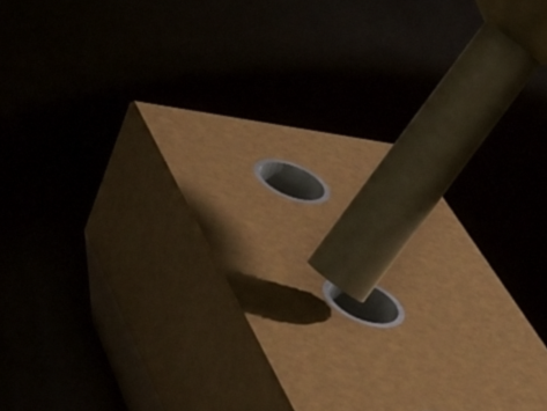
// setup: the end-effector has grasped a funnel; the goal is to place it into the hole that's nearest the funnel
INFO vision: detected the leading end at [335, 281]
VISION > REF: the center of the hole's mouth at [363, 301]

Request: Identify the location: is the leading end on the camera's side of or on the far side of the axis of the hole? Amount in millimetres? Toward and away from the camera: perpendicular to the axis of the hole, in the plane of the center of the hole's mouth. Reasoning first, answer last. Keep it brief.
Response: Leading end at [335, 281], hole at [363, 301]
Gap along the axis ≈ 4.8 mm
Pushed straight in, it lands at [323, 308]
Its miss has a component of 22.6 px towards the camera
Scale that way ≈ 3.25 px/mm
Offset = 22.6 / 3.25 = 7.0 mm
Answer: Camera's side, 7.0 mm
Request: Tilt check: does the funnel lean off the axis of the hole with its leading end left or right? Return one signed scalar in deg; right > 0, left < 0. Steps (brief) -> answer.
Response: Leading end at [335, 281]
30 mm back along its center line: [460, 113]
If it were straight, that would be at [411, 103]
The difference has a component of 48.7 px right
At about 7.15 px/mm, that's 48.7 / 7.15 = 6.8 mm
Its tail end leans asin(6.8 / 30) = 13° that way, so its leading end points left
Answer: -13
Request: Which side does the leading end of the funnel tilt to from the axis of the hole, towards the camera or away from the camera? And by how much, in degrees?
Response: Towards, 22°
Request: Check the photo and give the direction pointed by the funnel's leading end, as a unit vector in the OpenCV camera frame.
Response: [-0.60, 0.80, 0.03]
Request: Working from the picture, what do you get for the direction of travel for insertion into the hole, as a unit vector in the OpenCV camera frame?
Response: [-0.39, 0.82, 0.42]
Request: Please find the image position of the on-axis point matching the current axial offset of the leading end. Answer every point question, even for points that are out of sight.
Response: [375, 274]
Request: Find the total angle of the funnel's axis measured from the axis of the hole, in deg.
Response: 26°
